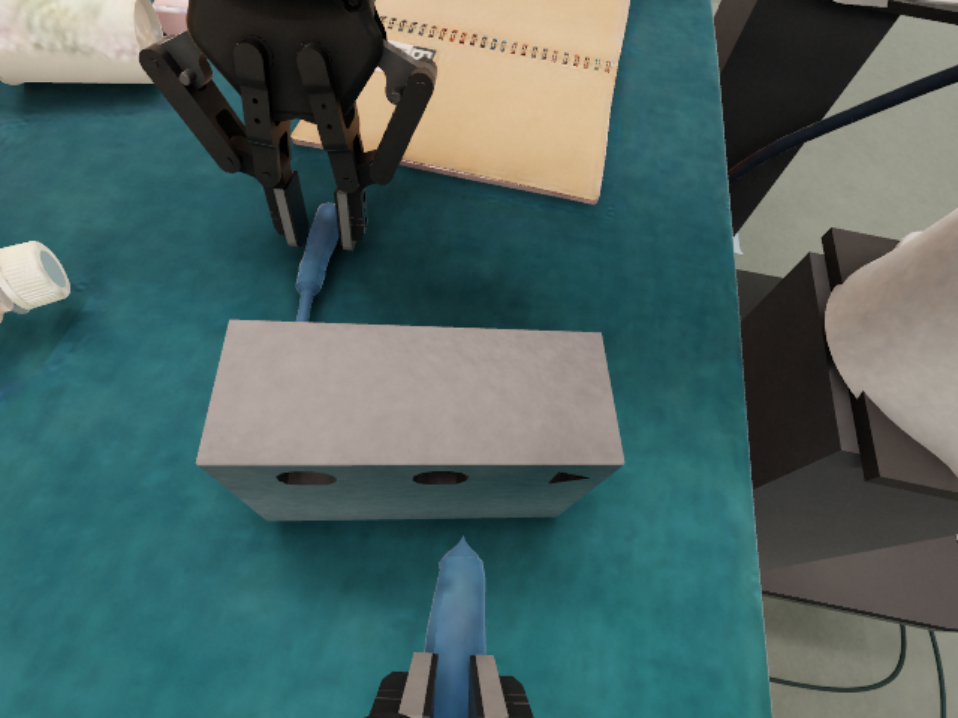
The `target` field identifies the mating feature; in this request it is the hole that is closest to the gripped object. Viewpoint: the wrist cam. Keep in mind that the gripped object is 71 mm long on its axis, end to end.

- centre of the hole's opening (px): (440, 478)
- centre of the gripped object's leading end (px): (463, 534)
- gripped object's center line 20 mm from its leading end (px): (458, 602)
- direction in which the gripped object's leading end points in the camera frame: [0.06, -0.80, 0.60]
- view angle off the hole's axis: 75 degrees
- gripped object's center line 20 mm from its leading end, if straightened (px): (464, 603)
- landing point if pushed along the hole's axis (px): (462, 478)
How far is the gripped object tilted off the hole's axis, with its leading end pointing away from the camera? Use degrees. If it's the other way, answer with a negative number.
9
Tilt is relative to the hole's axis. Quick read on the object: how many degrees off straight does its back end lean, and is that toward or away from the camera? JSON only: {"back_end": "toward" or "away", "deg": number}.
{"back_end": "toward", "deg": 9}
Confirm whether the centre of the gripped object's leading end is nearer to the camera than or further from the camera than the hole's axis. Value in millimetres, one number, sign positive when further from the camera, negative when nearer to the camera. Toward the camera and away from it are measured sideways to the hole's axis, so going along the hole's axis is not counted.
0.5
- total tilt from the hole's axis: 10 degrees
